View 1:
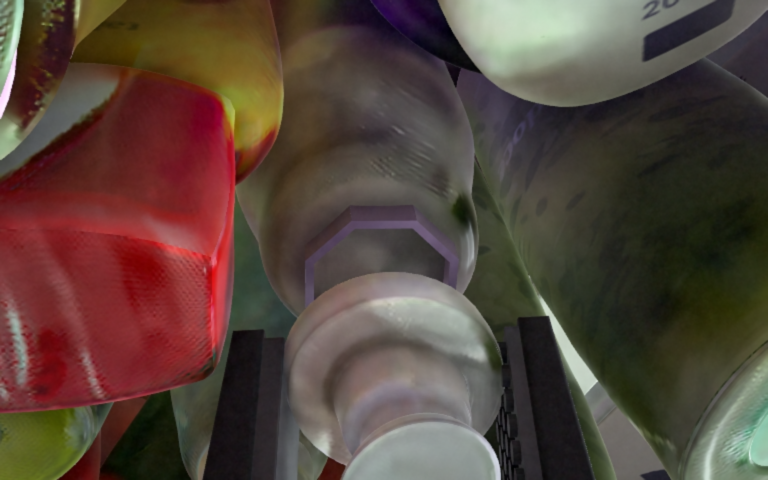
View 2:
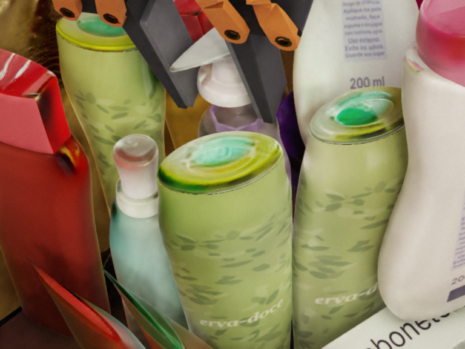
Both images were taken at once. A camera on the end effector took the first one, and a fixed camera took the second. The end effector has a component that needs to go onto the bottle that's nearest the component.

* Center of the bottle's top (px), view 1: [381, 287]
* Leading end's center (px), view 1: [388, 360]
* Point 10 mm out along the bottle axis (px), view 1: [386, 323]
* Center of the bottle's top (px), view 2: [237, 109]
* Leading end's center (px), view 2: [232, 84]
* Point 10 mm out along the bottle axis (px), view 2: [235, 93]
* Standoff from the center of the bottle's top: 17 mm
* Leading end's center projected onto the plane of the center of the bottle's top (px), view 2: [235, 111]
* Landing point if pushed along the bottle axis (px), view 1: [379, 296]
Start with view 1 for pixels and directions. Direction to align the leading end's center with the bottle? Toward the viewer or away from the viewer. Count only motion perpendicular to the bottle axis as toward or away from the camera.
Toward
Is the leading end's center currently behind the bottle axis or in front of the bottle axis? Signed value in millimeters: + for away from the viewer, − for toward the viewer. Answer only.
2
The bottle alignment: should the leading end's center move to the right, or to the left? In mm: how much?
Right, 1 mm
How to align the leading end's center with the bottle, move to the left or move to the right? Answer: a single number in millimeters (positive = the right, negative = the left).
1
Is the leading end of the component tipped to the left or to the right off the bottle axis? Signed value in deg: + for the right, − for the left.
0
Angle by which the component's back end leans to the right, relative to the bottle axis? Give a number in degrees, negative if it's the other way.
0
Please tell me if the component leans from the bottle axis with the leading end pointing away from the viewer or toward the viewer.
Away
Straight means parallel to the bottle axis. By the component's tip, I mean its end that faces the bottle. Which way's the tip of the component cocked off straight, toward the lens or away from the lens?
Away
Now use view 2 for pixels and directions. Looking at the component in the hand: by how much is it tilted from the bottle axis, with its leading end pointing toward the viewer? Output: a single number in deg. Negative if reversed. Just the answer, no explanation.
2
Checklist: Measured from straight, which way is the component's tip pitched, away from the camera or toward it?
The tip is pitched 2° toward the camera.
